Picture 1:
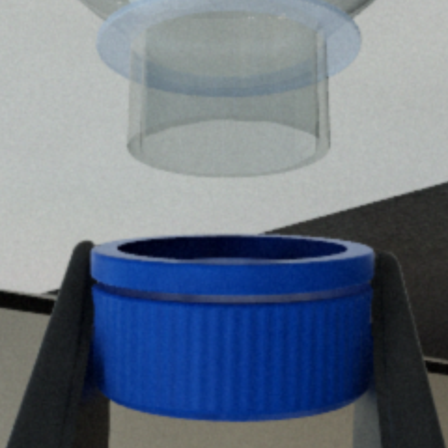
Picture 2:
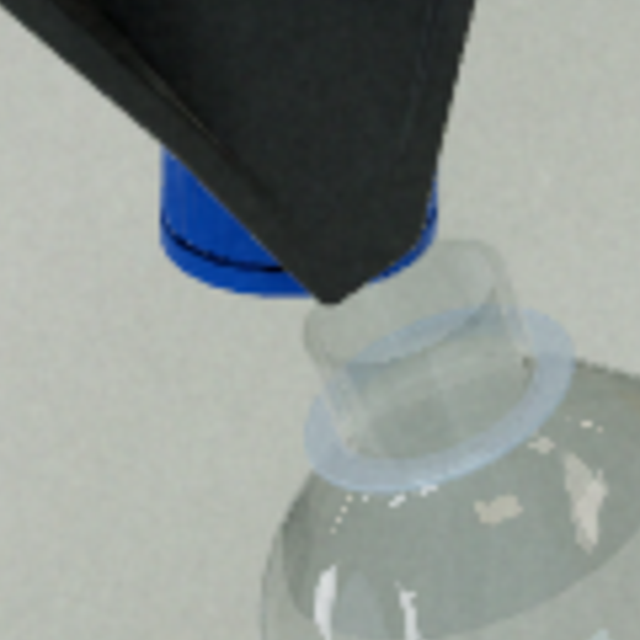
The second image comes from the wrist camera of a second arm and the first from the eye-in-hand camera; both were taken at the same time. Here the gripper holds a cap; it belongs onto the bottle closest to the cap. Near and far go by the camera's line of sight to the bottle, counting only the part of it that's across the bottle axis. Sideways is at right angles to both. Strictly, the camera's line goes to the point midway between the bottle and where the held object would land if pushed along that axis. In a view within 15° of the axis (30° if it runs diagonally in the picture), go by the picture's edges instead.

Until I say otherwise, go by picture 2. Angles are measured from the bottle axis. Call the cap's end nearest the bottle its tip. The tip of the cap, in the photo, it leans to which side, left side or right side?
left

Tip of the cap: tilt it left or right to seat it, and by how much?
Right by 19.2°

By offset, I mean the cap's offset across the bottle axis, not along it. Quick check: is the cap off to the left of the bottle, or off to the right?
It's off to the left.

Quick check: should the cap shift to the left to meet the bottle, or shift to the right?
It should shift to the right.

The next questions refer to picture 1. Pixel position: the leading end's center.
(231, 247)

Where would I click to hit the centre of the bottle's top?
(228, 149)

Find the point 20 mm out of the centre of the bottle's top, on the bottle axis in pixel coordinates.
(229, 318)

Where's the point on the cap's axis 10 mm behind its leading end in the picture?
(231, 339)

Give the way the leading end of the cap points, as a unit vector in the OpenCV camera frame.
[0.00, -1.00, -0.02]

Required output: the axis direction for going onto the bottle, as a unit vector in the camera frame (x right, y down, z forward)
[0.01, -0.95, 0.31]

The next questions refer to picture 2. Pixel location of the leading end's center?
(298, 228)

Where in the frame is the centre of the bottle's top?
(403, 303)

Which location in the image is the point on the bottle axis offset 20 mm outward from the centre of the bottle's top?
(349, 153)

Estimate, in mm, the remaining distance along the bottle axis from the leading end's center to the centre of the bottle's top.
14 mm

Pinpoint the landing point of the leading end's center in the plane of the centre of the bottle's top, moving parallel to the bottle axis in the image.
(337, 328)

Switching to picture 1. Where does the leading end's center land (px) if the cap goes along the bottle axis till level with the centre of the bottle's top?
(231, 127)

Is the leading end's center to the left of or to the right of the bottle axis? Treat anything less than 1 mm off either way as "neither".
neither
